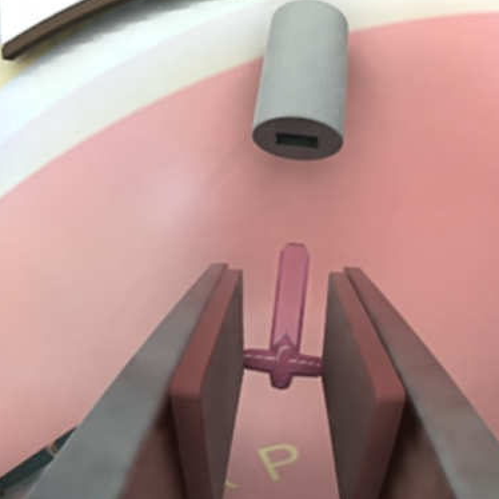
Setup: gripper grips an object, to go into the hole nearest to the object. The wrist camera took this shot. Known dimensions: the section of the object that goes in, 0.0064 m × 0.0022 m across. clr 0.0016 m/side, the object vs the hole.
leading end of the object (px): (296, 244)
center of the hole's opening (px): (297, 140)
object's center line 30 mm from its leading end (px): (280, 384)
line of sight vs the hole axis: 61°
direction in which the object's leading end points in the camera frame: [0.11, -0.99, 0.01]
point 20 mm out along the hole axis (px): (288, 225)
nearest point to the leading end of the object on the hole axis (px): (286, 238)
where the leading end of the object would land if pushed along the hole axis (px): (305, 150)

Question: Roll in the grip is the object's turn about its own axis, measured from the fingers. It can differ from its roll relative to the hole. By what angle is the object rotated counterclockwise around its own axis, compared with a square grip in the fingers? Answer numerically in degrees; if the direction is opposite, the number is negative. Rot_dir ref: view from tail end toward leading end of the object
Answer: 0

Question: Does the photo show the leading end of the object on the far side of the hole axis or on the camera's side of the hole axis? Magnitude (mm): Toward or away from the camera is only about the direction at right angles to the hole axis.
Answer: far side, 4.4 mm

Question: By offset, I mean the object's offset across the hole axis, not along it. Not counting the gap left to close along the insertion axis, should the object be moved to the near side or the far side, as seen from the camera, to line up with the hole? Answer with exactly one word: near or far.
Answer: near

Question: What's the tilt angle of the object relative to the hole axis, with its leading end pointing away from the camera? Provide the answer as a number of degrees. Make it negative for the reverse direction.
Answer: -1
